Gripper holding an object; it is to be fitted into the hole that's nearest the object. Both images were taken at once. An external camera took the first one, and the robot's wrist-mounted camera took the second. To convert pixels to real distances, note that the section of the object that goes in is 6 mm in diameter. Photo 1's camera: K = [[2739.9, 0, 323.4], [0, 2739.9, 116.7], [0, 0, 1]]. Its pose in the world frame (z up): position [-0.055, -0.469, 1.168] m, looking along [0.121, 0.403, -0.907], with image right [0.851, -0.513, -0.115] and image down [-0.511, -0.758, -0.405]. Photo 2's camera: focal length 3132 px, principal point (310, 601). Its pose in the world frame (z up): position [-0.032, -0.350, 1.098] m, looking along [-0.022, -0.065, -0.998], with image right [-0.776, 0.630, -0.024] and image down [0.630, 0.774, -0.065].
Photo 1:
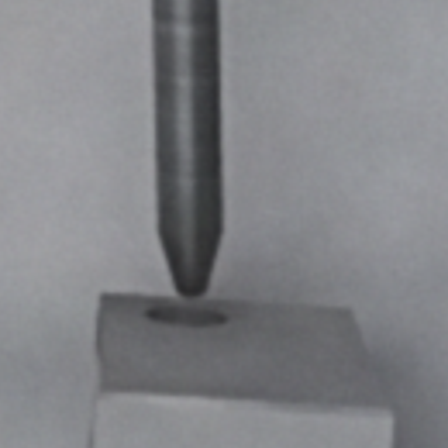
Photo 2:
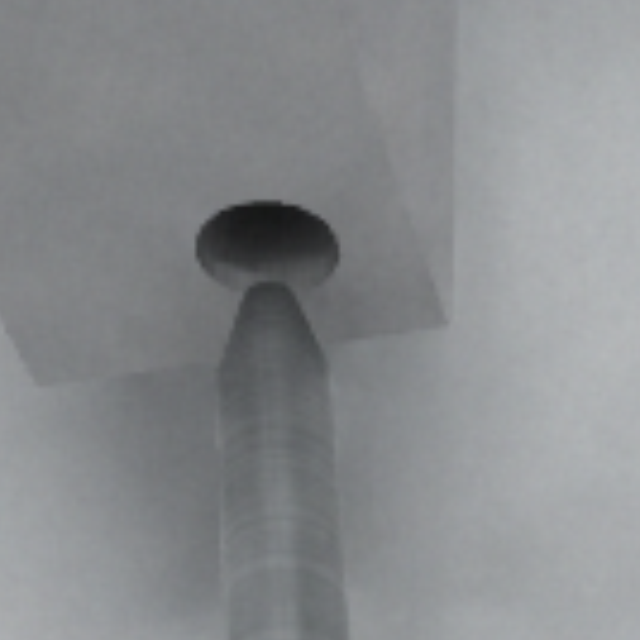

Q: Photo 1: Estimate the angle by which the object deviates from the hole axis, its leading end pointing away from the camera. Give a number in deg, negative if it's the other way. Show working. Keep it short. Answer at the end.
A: If it were straight, the object would be seen about 78° from end-on
It's seen about 76° from end-on
Its rear end leans 78 - 76 = 2° nearer to the camera, so its leading end points further from the camera
=> 2

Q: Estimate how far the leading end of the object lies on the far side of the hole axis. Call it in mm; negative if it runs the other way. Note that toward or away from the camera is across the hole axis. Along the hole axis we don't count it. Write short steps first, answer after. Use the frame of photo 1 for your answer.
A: Photo 1: leading end at (191, 294), hole at (187, 316)
Photo 2: leading end at (268, 295), hole at (267, 250)
Let g be the gap along the axis, d the offset away from photo 1's camera, and s the offset to the right in photo 1
s ≈ 0.2 mm
In photo 1 it looks 2.0 mm out along the axis: 0.98 g + 0.22 d = 2.0
In photo 2 it looks 2.3 mm out along the axis: 0.75 g + 0.64 d + 0.18 s = 2.3
Solving: g = 1.7 mm, d = 1.6 mm
=> 1.6

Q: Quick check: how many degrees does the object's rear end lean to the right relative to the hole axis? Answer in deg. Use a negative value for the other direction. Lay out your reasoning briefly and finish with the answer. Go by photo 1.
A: Leading end at (191, 294)
20 mm back along its center line: (186, 78)
If it were straight, that would be at (208, 77)
The difference has a component of 20.9 px to the left
At about 11.13 px/mm, that's 20.9 / 11.13 = 1.9 mm
Its rear end leans asin(1.9 / 20) = 5° that way, so its leading end points to the right
=> -5
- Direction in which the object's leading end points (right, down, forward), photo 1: [0.01, 0.98, 0.18]
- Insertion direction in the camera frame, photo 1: [-0.08, 0.99, 0.14]
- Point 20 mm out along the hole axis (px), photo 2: (249, 561)
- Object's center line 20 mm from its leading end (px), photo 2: (285, 594)
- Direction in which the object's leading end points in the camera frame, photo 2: [-0.05, -0.78, 0.62]
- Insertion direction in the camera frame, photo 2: [0.04, -0.82, 0.57]
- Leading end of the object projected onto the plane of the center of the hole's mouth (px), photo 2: (270, 270)
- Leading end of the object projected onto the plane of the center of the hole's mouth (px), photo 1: (190, 312)
